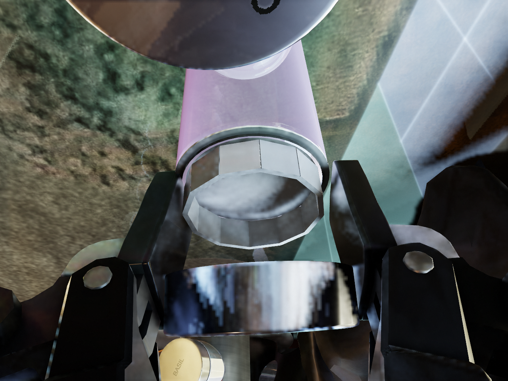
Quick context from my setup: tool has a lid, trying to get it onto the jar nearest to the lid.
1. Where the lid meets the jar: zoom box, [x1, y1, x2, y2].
[110, 71, 420, 381]
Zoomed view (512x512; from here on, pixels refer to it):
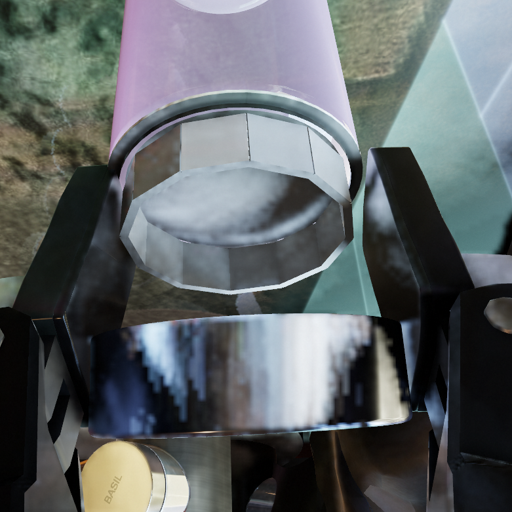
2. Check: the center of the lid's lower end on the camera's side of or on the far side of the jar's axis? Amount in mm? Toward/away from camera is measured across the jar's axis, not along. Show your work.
Leading end at [245, 335], jar at [238, 237]
Gap along the axis ≈ 17.1 mm
Pushed straight on, it lands at [240, 236]
Its miss has a component of 1.3 px towards the camera
Scale that way ≈ 3.48 px/mm
Offset = 1.3 / 3.48 = 0.4 mm
Answer: Camera's side, 0.4 mm
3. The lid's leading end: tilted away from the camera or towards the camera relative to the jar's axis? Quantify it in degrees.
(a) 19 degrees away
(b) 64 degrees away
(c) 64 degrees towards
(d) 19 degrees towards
d
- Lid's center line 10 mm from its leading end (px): [249, 408]
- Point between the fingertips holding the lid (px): [241, 203]
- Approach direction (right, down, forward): [-0.04, -0.79, 0.61]
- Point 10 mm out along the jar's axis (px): [241, 292]
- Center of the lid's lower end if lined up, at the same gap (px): [243, 336]
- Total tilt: 19 degrees
